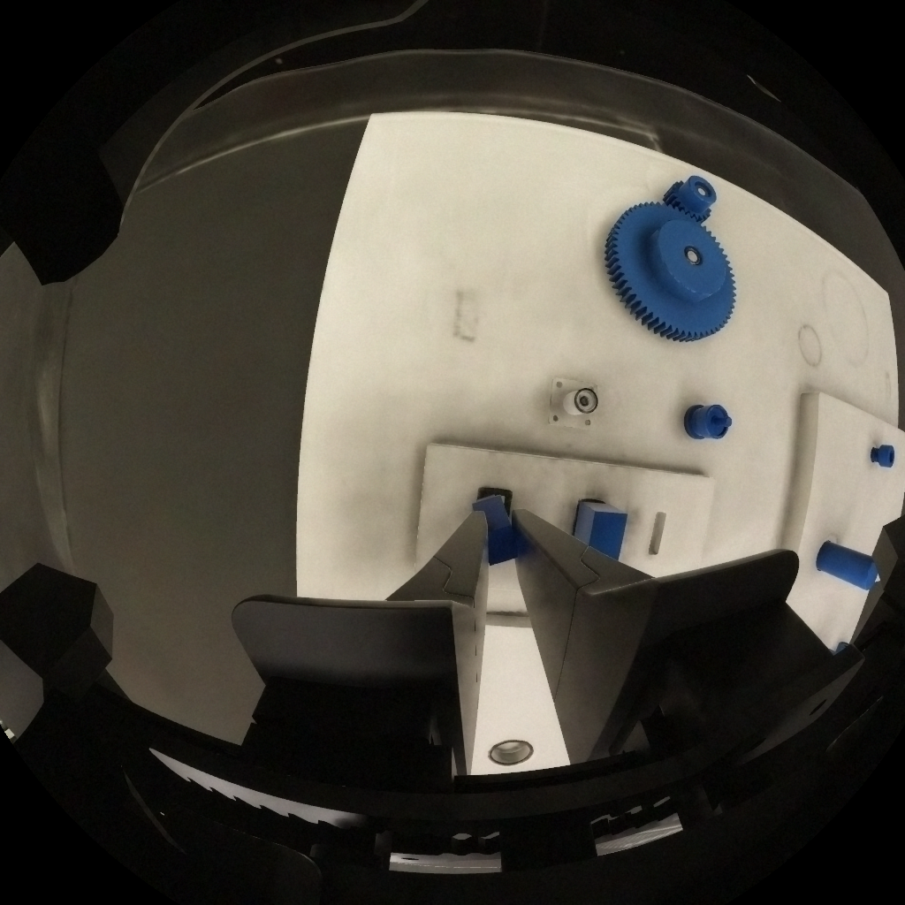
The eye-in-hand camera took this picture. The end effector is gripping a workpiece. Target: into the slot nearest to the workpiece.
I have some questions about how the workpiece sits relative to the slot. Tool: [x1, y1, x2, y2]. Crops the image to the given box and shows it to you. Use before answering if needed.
[450, 470, 550, 570]
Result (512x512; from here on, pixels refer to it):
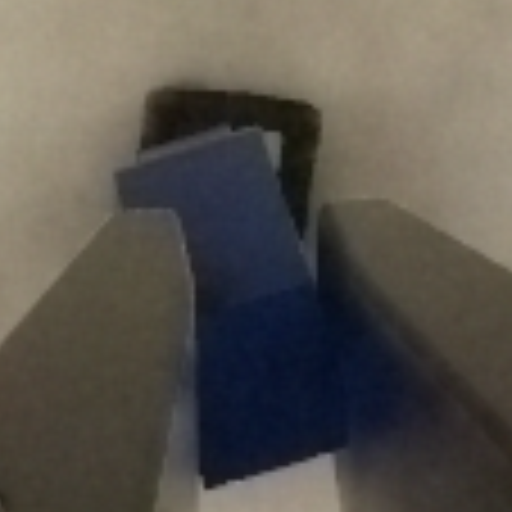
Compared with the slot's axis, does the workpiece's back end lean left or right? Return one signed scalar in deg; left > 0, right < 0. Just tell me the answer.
0
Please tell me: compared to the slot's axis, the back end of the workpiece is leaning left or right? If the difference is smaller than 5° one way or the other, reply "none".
none
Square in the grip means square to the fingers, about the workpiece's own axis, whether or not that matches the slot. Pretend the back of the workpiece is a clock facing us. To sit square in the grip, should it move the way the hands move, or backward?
It should move the way the hands move, 14°.
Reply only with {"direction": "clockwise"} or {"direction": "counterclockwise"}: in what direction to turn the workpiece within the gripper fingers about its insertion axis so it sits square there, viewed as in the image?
{"direction": "clockwise"}
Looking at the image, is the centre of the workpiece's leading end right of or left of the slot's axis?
Right
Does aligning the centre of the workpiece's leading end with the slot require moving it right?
No
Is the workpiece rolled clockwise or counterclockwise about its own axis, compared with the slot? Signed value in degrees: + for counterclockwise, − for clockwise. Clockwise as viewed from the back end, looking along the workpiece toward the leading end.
24
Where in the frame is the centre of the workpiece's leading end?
(221, 266)
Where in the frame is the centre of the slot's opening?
(212, 266)
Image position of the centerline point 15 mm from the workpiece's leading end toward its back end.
(240, 328)
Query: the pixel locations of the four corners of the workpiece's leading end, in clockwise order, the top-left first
(136, 152), (228, 124), (303, 375), (213, 402)
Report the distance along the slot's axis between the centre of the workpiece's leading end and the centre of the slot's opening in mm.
0.3 mm
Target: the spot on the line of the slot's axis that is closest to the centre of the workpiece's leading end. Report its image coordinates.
(212, 267)
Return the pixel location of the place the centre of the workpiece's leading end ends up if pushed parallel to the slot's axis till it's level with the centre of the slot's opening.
(221, 264)
